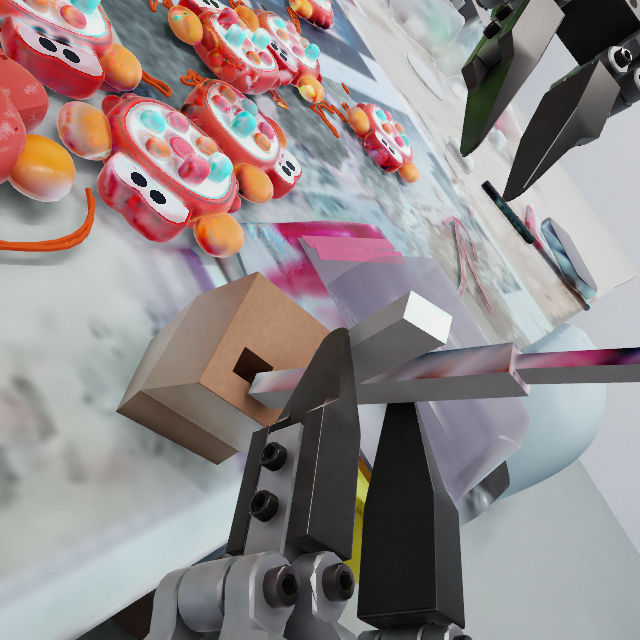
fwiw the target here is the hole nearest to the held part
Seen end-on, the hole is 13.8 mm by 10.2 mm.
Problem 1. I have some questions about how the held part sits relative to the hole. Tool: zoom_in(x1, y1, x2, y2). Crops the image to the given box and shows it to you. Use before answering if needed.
zoom_in(180, 330, 340, 490)
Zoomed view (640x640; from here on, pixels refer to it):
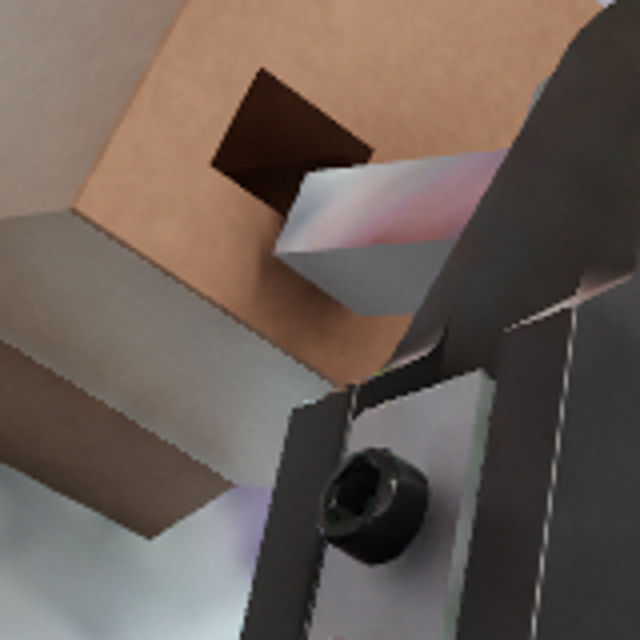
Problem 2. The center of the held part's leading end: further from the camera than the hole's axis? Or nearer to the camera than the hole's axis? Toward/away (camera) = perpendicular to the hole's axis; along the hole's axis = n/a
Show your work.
Leading end at (332, 245), hole at (294, 157)
Gap along the axis ≈ 2.8 mm
Pushed straight in, it lands at (315, 246)
Its miss has a component of 11.6 px further from the camera
Scale that way ≈ 9.7 px/mm
Offset = 11.6 / 9.7 = 1.2 mm
=> further
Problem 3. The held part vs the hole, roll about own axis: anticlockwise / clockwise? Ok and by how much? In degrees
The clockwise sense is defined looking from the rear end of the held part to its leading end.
anticlockwise, 1°
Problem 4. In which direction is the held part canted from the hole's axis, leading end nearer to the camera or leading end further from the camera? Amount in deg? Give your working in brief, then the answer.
If it were straight, the held part would be seen about 33° from end-on
It's seen about 41° from end-on
Its rear end leans 41 - 33 = 8° further from the camera, so its leading end points nearer to the camera
=> nearer, 8°
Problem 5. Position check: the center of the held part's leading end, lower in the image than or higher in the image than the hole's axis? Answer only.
lower
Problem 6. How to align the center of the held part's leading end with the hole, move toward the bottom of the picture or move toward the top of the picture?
up
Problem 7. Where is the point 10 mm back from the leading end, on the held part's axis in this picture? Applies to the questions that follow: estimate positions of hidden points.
(411, 239)
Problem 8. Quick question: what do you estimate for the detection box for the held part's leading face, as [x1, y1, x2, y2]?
[272, 172, 390, 316]
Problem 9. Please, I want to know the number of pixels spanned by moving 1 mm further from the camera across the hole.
9.7
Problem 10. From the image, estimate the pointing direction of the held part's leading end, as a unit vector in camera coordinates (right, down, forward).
[-0.73, 0.13, 0.67]
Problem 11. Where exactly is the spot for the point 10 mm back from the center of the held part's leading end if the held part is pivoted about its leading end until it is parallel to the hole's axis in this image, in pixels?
(398, 239)
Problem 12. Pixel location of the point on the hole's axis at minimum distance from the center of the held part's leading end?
(311, 154)
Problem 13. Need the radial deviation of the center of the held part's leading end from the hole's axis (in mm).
8.1 mm
